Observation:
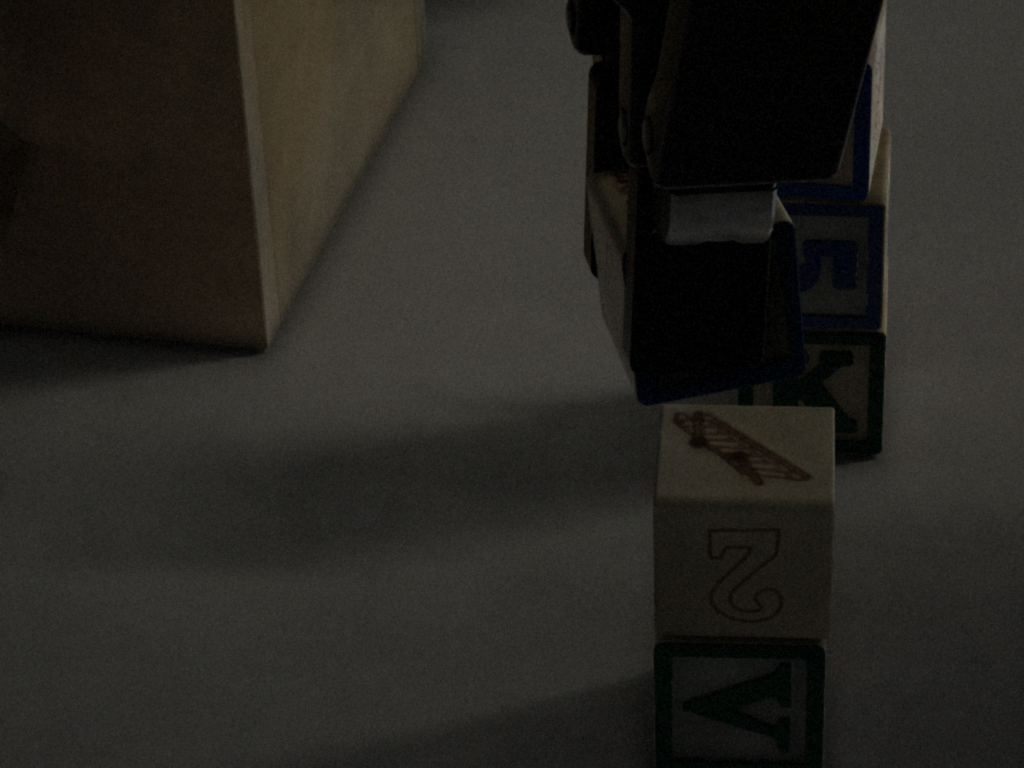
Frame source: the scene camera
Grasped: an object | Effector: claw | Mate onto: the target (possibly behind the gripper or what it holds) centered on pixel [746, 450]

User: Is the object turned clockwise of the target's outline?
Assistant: No.
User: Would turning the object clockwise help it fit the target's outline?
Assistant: Yes.
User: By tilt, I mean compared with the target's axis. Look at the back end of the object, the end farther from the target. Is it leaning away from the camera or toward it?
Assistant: Away
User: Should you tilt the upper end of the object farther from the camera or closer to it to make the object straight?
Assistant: closer
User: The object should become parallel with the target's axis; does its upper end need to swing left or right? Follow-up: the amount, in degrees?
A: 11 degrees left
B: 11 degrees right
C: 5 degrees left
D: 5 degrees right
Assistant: D
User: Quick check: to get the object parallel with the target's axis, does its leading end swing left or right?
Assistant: left
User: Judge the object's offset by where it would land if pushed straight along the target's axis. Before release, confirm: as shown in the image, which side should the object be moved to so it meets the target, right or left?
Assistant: Right
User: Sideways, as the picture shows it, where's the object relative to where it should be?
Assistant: Too far left
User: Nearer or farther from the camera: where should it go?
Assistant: farther
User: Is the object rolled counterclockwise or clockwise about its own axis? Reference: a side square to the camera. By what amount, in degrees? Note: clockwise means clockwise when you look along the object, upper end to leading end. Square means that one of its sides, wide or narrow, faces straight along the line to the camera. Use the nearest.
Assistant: counterclockwise, 10 degrees
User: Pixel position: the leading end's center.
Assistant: [702, 349]
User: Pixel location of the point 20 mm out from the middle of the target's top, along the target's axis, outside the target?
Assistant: [746, 352]
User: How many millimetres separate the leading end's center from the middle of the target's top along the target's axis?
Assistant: 21.7 mm
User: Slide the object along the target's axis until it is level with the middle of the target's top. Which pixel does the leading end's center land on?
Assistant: [702, 456]
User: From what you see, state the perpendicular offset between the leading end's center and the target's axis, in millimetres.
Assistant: 7.5 mm
